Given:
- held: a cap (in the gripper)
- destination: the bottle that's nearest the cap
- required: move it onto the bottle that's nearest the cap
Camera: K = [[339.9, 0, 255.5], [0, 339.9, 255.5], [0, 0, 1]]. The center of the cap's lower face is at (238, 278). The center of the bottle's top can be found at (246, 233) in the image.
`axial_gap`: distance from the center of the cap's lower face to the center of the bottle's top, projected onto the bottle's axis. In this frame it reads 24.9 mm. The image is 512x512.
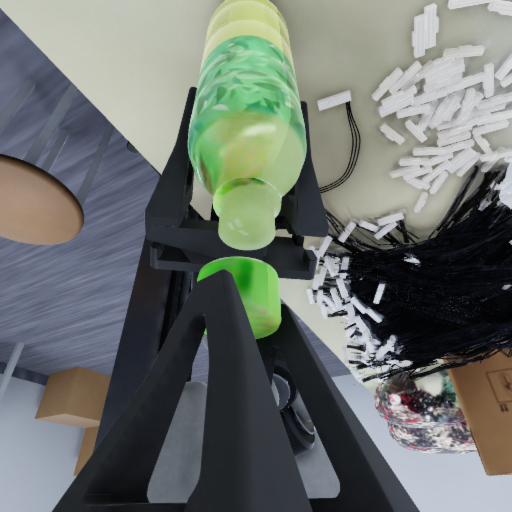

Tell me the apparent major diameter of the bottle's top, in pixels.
57 px
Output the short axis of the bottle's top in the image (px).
37 px
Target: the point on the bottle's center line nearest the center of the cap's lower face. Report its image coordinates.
(246, 283)
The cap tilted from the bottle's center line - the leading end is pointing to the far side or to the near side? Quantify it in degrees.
near side, 2°
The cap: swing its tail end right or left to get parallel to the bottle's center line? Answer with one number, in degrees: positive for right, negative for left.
0
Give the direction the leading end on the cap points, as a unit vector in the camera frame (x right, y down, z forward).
[-0.01, -0.82, 0.57]
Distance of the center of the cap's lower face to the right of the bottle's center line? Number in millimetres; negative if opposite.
-3.0
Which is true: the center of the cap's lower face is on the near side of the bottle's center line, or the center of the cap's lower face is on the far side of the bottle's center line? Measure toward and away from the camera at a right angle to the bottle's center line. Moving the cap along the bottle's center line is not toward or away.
near side
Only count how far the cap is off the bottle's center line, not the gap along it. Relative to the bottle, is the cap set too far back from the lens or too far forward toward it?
Too far forward toward the lens, 3.1 mm.
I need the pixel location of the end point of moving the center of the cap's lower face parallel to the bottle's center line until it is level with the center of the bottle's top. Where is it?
(239, 228)
